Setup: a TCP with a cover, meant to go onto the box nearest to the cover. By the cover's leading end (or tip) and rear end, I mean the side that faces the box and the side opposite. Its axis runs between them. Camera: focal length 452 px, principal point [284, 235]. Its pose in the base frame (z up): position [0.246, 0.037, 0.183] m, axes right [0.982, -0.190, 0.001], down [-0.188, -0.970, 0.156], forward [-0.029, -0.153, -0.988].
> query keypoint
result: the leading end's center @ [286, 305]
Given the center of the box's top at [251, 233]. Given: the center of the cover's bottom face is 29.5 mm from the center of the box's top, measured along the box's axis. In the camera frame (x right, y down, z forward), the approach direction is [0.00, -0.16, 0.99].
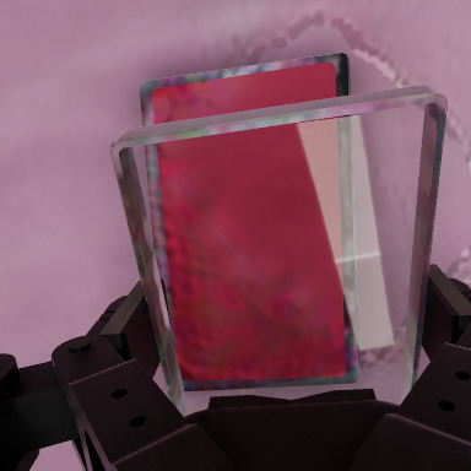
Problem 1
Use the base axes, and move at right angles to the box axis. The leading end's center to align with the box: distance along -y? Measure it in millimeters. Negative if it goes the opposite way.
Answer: -20.2
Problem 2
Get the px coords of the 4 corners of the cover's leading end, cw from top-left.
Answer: [109, 106], [436, 85], [402, 435], [191, 448]
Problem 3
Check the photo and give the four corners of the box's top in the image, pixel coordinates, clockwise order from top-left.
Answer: [131, 65], [349, 53], [359, 384], [165, 395]
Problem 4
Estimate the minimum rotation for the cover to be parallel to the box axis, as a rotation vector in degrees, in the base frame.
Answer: [-19, 2, 0]
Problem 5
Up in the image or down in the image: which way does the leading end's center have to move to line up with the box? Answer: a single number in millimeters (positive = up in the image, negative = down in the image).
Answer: 18.1
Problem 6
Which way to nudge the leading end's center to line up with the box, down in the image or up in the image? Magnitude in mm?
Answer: 18.1 mm up
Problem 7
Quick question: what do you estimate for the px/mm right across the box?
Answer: 2.7
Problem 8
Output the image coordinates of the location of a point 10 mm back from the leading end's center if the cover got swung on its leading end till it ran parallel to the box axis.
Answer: [287, 316]
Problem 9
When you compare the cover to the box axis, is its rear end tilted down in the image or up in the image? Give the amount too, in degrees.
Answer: 19.3 degrees down
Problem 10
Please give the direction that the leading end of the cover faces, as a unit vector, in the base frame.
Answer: [0.04, 0.33, -0.94]
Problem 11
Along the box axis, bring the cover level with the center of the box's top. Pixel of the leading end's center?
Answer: [286, 281]
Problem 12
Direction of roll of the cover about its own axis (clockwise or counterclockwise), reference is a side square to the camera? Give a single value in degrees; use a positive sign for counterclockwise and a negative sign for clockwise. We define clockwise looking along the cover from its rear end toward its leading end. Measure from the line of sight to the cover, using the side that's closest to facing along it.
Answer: 1.3
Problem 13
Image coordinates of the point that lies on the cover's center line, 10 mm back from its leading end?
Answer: [287, 326]
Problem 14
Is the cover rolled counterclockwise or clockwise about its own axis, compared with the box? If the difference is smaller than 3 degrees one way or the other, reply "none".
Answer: none
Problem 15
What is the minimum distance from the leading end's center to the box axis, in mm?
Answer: 22.1
